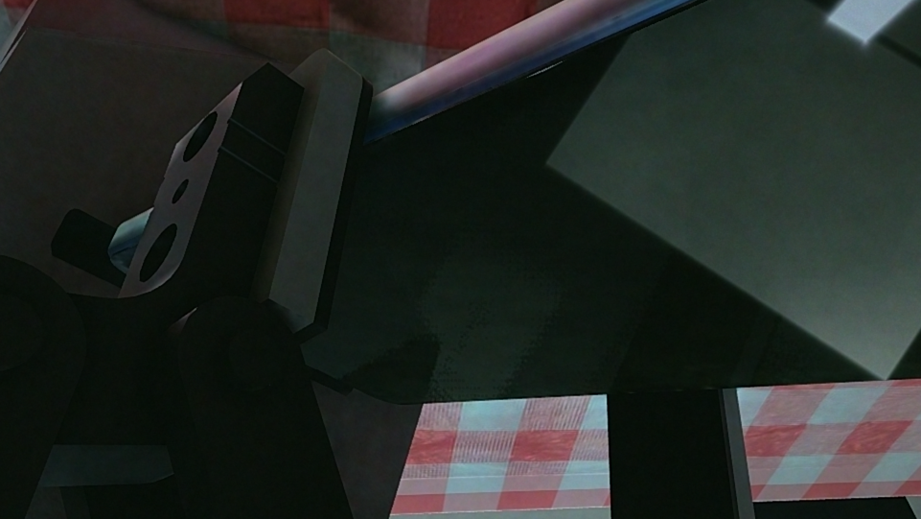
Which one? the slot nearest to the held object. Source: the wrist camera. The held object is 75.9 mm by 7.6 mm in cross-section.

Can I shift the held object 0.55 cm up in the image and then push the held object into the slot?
Yes. It's already straight, so go ahead.
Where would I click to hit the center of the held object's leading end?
(265, 327)
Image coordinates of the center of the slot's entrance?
(224, 311)
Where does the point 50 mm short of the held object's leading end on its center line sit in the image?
(402, 299)
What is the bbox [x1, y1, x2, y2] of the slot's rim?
[45, 205, 364, 398]
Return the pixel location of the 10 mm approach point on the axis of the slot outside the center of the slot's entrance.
(244, 306)
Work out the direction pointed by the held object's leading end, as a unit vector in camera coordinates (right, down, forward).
[-0.66, 0.15, 0.73]
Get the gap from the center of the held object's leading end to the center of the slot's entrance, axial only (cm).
1.66 cm
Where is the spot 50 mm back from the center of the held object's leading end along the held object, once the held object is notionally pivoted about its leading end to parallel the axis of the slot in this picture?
(403, 302)
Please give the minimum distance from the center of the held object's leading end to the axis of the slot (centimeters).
0.55 cm
